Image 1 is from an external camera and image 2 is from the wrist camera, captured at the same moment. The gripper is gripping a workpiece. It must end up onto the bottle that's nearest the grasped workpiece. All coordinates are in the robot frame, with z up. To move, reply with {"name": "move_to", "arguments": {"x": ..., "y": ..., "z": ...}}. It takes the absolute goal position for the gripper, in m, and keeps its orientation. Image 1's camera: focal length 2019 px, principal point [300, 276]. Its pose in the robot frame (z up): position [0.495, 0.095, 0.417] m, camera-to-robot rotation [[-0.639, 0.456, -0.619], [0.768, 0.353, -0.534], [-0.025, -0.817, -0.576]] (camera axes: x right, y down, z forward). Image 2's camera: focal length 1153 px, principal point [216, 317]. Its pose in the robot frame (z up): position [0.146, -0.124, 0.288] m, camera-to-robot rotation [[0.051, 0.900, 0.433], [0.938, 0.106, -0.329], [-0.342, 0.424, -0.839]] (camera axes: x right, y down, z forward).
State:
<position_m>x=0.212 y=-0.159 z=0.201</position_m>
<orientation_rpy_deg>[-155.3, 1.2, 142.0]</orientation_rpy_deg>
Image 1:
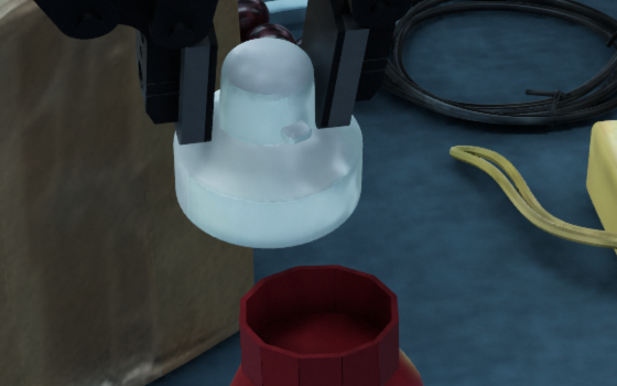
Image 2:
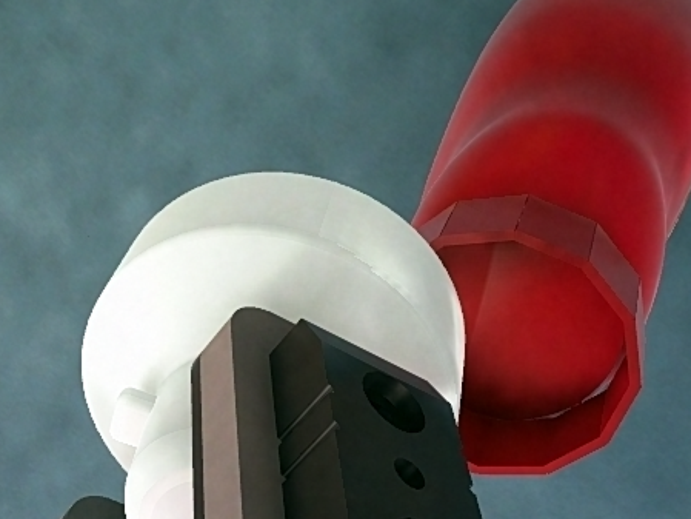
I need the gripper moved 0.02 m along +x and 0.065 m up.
{"name": "move_to", "arguments": {"x": 0.232, "y": -0.159, "z": 0.266}}
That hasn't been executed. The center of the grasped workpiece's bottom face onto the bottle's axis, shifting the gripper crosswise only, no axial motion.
{"name": "move_to", "arguments": {"x": 0.222, "y": -0.136, "z": 0.201}}
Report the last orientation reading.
[-155.3, 1.2, 142.0]
